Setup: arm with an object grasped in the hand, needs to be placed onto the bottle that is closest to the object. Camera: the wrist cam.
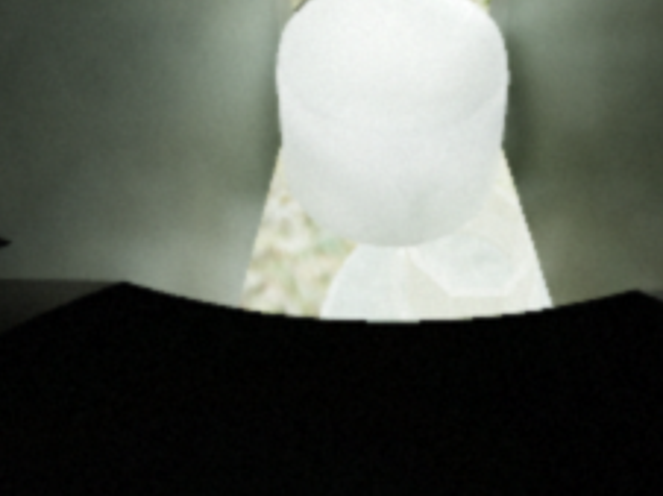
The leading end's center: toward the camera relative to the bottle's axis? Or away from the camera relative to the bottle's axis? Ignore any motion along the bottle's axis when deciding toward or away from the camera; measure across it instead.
toward

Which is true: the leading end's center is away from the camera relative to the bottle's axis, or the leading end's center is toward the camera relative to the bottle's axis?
toward

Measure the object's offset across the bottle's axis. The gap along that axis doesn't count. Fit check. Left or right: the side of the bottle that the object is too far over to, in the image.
Left

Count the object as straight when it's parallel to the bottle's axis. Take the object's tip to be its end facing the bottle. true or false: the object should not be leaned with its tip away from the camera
false

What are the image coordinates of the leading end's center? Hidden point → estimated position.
x=390, y=150

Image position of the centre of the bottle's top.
x=470, y=232

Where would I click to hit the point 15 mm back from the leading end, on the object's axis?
x=391, y=68

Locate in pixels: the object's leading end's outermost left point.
x=285, y=138

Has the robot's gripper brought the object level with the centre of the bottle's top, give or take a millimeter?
no

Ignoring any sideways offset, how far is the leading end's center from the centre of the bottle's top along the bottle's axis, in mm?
37 mm

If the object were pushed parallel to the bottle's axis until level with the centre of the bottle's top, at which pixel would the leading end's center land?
x=388, y=291
